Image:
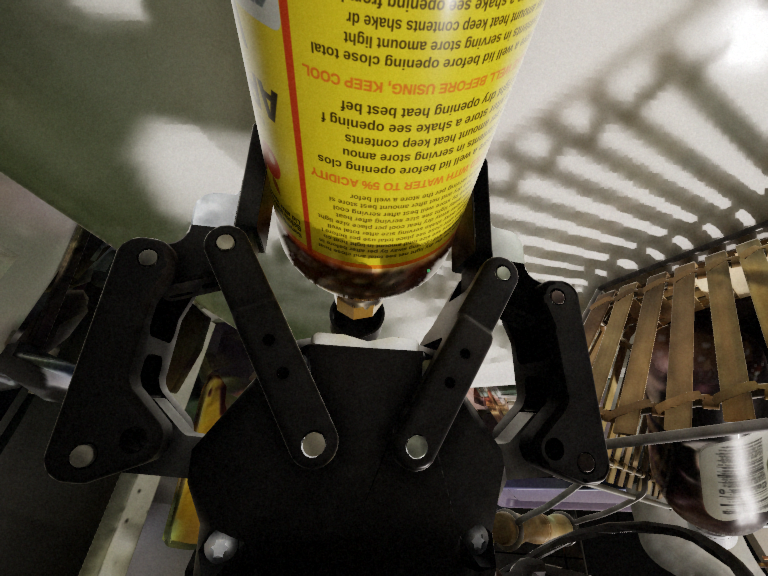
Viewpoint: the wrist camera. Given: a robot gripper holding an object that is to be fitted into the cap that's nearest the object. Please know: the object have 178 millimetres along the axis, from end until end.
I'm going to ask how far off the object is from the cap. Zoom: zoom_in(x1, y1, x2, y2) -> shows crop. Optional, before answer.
zoom_in(240, 170, 450, 380)
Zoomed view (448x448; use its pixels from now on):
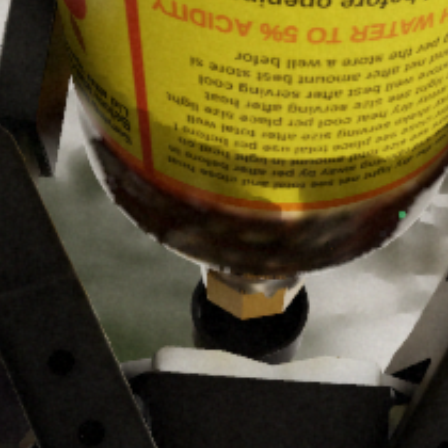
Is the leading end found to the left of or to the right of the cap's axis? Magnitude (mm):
left, 0.2 mm
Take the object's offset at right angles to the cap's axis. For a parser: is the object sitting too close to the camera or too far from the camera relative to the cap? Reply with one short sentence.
It is too far from the camera.
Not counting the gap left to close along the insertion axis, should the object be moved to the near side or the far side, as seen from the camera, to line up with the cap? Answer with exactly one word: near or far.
near
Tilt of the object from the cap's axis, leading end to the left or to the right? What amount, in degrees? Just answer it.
right, 1 degree
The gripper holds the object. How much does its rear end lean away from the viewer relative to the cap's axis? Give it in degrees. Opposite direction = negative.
0
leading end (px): [252, 274]
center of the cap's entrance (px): [250, 303]
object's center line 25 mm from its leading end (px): [256, 216]
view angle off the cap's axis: 29 degrees
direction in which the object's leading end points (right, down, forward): [-0.10, 0.54, 0.84]
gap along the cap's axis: 11.9 mm
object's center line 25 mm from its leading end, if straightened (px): [257, 216]
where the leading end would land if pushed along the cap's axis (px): [249, 298]
